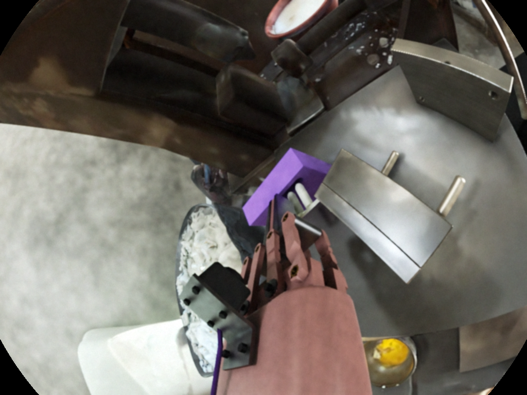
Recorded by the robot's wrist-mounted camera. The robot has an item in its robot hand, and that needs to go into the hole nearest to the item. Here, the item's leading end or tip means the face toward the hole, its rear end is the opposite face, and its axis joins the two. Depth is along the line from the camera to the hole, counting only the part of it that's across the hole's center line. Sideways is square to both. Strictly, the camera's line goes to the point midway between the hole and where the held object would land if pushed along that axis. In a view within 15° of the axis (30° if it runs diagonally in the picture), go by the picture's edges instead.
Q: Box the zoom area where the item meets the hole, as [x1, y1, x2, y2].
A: [240, 140, 340, 240]
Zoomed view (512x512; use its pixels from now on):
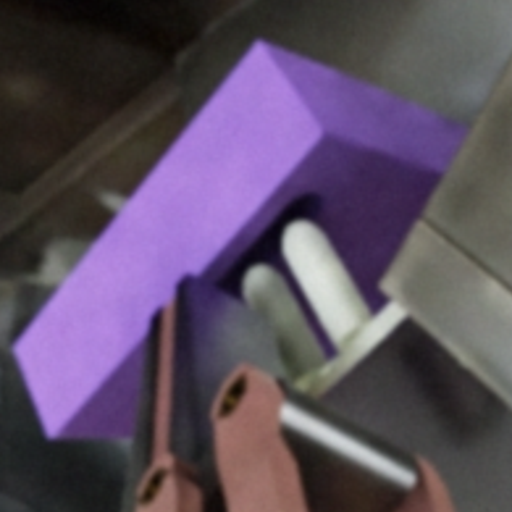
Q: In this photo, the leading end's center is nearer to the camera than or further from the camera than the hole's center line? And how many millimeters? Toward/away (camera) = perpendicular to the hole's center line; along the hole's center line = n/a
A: 0.5 mm further
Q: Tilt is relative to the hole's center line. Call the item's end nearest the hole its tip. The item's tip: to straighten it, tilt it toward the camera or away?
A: Toward, by 4°.
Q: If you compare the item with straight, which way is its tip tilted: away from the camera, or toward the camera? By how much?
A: Away from the camera, 4 degrees
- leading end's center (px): (237, 295)
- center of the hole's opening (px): (244, 274)
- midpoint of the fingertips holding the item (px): (211, 328)
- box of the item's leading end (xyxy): [160, 214, 320, 367]
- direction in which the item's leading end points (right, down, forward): [-0.31, -0.74, 0.60]
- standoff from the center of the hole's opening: 3.5 mm
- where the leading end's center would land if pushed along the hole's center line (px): (230, 282)
